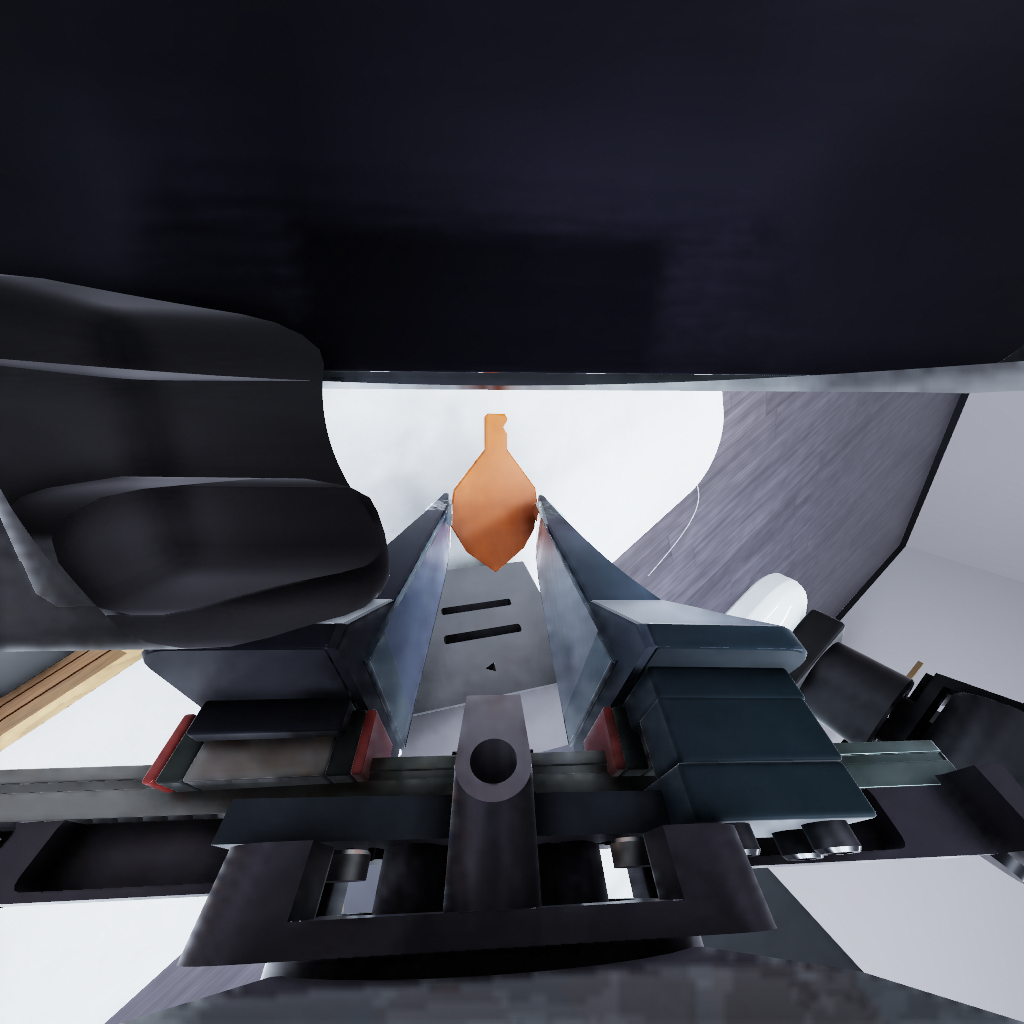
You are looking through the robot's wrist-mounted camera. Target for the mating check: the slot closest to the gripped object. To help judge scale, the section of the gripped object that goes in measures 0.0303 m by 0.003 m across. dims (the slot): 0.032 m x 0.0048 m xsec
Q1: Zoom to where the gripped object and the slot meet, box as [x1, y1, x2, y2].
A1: [320, 390, 680, 750]
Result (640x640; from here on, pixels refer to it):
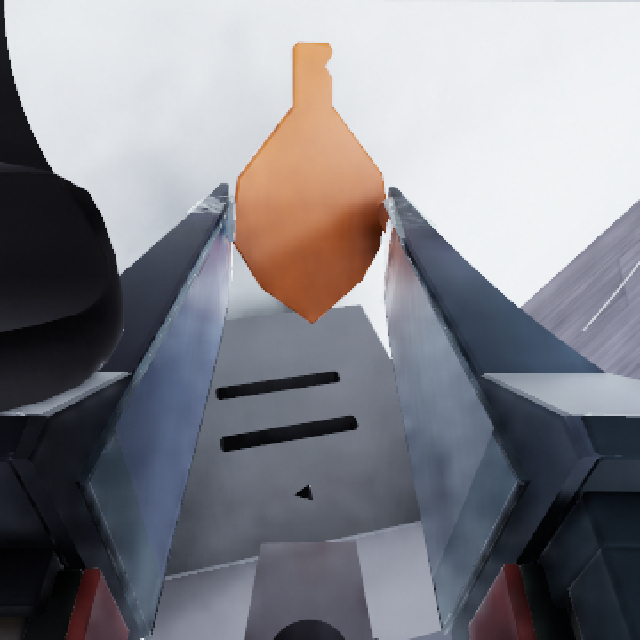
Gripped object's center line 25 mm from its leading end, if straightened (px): [312, 214]
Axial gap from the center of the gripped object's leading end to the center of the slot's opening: 29.6 mm
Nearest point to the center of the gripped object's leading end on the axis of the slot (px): [289, 325]
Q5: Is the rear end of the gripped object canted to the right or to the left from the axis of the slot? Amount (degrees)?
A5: 0°
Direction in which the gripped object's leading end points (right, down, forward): [-0.01, 0.98, 0.19]
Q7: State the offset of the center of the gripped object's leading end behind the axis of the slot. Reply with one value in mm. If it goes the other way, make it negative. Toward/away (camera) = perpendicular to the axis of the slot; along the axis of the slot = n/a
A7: 1.6
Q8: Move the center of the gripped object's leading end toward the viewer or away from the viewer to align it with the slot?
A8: Toward
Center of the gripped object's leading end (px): [311, 321]
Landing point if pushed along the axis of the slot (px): [310, 427]
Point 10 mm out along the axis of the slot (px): [290, 398]
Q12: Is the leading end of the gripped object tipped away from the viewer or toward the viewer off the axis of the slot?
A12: Toward
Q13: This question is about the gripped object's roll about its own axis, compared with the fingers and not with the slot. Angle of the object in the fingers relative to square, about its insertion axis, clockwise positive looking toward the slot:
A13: -12°
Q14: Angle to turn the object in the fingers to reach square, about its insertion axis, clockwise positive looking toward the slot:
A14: +12°
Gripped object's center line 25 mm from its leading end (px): [311, 206]
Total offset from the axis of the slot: 4.9 mm
